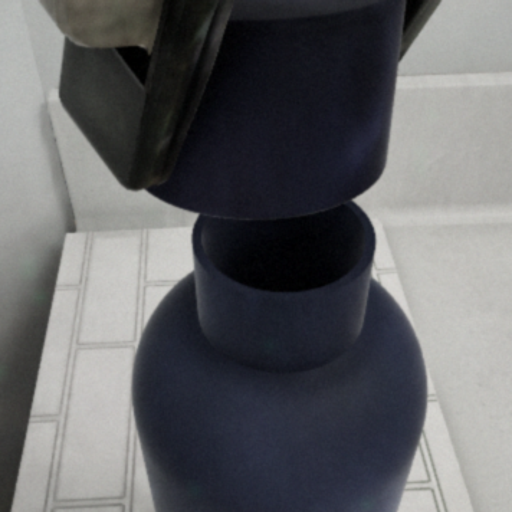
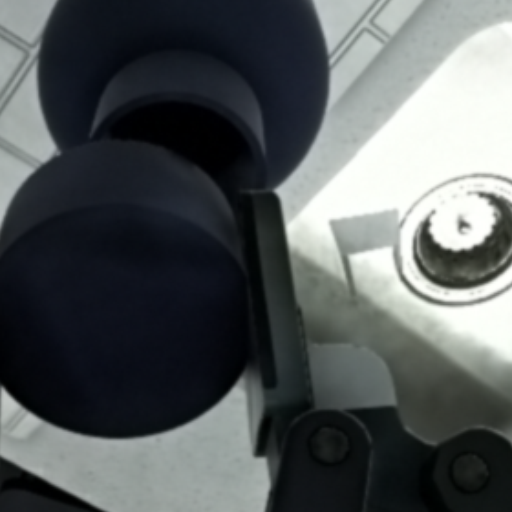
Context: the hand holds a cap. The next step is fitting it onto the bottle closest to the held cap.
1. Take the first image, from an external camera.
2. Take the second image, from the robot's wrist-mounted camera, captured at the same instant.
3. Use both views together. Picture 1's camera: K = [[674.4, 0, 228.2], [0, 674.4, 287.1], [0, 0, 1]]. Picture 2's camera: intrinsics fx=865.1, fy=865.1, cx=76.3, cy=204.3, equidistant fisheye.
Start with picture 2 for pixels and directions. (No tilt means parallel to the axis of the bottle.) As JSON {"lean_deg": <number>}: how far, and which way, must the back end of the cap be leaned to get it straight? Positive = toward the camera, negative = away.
{"lean_deg": -8}
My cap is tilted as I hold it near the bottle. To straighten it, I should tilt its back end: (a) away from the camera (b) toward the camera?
a
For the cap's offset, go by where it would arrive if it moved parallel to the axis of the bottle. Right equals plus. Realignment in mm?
8.3 mm
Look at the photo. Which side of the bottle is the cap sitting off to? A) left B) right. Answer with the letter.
A
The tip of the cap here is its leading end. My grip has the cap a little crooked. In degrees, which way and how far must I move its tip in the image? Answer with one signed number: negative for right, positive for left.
-5°
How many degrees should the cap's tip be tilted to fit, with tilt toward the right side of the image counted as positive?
5°
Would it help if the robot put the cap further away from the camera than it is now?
No
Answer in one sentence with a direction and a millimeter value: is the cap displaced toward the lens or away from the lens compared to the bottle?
It is displaced 3.4 mm away from the lens.
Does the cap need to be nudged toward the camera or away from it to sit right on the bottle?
Toward it
